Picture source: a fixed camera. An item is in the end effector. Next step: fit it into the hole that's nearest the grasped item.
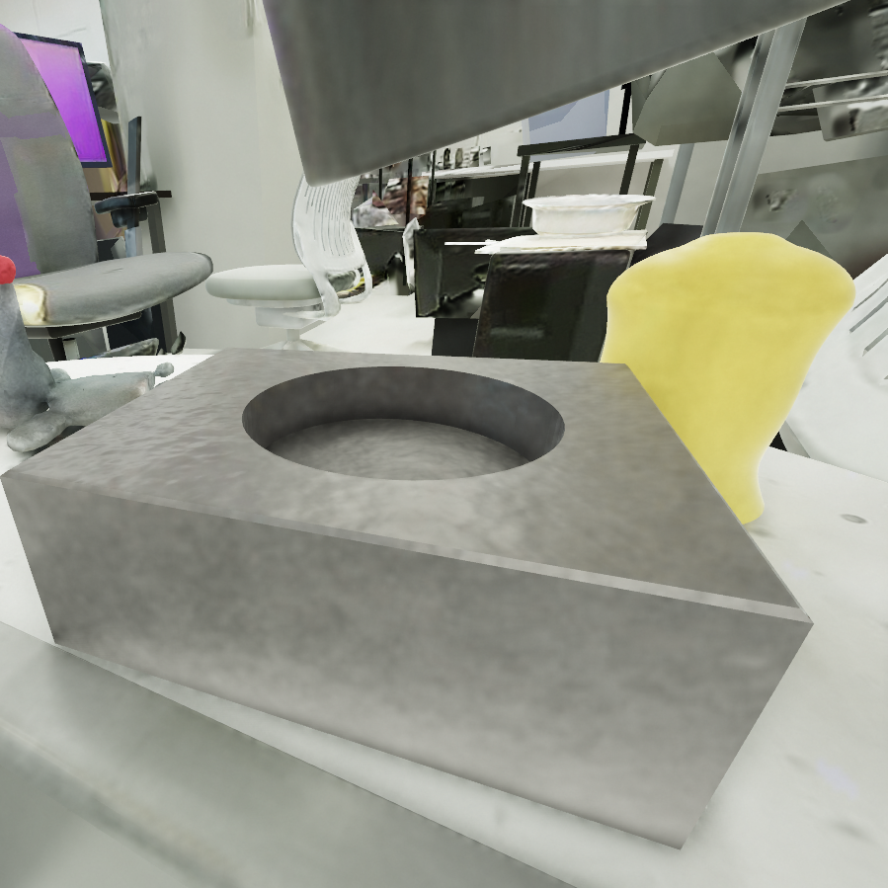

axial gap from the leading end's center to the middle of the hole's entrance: 34.8 mm
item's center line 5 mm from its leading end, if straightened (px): (553, 31)
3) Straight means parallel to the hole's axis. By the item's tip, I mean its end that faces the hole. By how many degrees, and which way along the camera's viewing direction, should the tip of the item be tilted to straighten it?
6° toward the camera
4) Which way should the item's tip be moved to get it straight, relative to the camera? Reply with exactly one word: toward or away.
toward
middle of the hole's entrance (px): (392, 408)
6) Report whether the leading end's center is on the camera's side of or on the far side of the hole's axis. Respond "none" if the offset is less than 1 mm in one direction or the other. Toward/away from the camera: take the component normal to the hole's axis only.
camera's side
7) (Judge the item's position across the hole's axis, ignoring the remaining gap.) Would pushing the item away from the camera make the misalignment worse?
No
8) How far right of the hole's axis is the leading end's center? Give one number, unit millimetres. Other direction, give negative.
12.5
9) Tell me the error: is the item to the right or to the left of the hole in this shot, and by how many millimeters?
To the right, 12.5 millimeters
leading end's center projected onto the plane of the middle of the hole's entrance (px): (485, 453)
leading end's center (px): (541, 103)
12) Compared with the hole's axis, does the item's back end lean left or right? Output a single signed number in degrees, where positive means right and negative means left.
-13
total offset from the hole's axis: 18.5 mm
